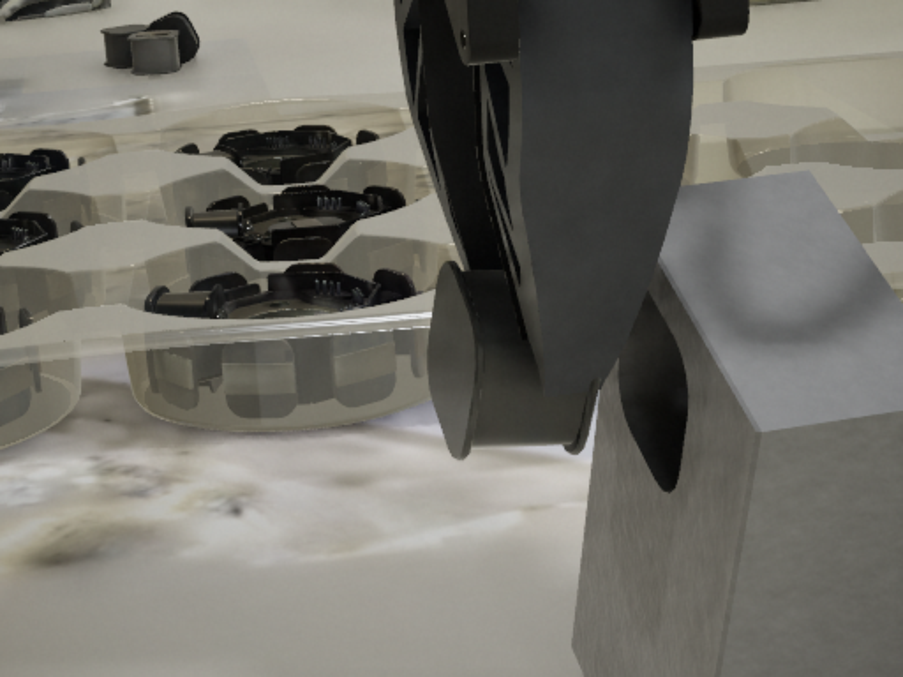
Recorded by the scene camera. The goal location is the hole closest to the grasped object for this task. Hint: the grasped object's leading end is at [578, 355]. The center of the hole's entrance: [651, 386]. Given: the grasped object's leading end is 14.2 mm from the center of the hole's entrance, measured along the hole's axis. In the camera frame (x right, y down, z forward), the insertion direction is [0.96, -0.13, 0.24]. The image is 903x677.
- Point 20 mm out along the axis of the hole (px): [535, 403]
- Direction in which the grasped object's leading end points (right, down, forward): [0.97, -0.04, 0.25]
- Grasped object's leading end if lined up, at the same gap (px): [569, 398]
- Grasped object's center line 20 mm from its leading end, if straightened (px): [457, 372]
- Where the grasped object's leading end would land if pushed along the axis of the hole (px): [663, 343]
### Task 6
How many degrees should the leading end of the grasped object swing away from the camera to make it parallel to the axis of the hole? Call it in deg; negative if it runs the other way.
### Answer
-1
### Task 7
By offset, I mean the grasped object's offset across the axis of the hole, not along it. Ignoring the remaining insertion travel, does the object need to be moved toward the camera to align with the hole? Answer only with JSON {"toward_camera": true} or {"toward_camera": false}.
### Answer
{"toward_camera": false}
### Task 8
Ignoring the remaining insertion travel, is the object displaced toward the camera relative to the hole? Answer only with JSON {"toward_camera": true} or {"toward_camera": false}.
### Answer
{"toward_camera": true}
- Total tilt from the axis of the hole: 6°
